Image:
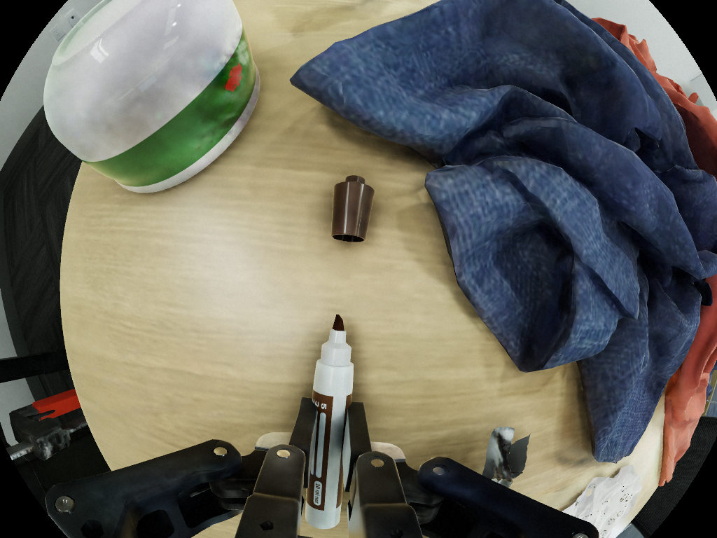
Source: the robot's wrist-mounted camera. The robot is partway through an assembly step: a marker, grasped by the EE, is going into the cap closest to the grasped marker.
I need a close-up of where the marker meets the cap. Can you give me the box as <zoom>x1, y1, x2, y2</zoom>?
<zoom>250, 200, 480, 430</zoom>
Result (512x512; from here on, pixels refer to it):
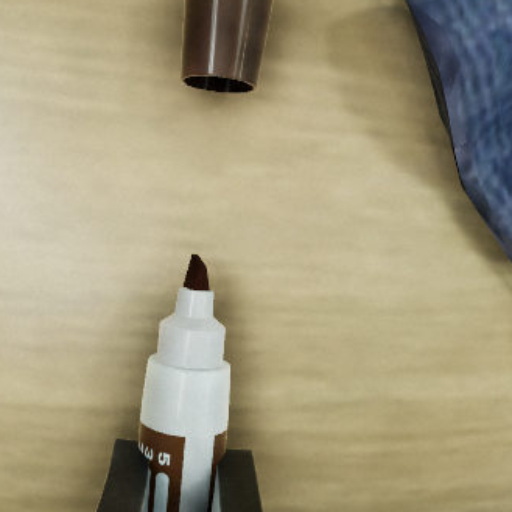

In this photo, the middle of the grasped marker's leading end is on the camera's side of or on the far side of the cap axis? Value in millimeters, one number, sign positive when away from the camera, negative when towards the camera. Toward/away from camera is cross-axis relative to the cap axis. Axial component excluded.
-2.0

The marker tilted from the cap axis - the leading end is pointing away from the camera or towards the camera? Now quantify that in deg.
Away, 1°

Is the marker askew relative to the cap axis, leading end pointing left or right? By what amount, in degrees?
0°
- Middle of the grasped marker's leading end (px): (198, 254)
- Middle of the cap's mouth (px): (218, 84)
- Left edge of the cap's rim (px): (183, 80)
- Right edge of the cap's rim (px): (253, 88)
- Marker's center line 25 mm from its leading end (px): (186, 382)
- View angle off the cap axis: 78°
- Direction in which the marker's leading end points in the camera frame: [0.10, -0.99, 0.12]
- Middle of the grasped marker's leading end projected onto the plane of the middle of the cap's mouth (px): (217, 82)
